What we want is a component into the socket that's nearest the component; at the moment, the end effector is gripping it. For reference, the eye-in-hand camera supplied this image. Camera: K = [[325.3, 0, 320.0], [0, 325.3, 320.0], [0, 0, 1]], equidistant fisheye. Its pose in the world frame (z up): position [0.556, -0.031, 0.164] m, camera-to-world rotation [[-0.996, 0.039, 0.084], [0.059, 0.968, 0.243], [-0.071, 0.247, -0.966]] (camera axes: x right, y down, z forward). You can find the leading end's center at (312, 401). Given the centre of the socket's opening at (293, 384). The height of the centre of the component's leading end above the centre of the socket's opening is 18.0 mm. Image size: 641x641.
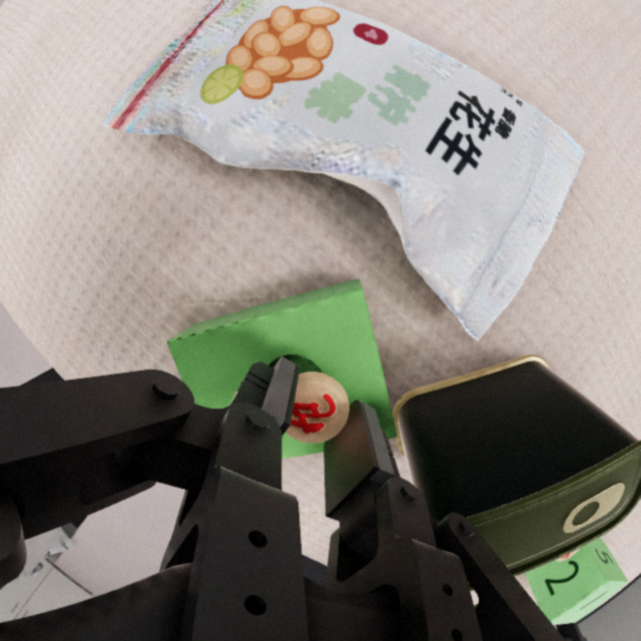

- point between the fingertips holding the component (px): (312, 414)
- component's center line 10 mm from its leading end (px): (312, 414)
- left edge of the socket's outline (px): (263, 375)
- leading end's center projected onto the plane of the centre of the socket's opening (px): (316, 380)
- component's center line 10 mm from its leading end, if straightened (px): (309, 416)
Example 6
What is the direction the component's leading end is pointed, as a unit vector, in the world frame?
[0.11, 0.04, -0.99]
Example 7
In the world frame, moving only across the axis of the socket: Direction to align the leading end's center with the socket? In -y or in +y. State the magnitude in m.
0.002 m +y
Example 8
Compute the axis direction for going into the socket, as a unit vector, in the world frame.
[0.00, 0.00, -1.00]
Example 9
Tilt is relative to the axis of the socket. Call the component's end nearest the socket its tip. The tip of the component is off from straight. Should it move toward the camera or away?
toward
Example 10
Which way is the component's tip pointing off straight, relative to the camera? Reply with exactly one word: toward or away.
away
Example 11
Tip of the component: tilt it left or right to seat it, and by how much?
Right by 5°
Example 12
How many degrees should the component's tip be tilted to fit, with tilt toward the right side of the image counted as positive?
5°
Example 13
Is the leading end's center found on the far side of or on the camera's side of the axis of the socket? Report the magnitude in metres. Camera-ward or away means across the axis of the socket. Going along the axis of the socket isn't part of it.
0.004 m to the camera's side
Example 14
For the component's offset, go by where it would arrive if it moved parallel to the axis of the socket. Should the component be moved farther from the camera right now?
Yes
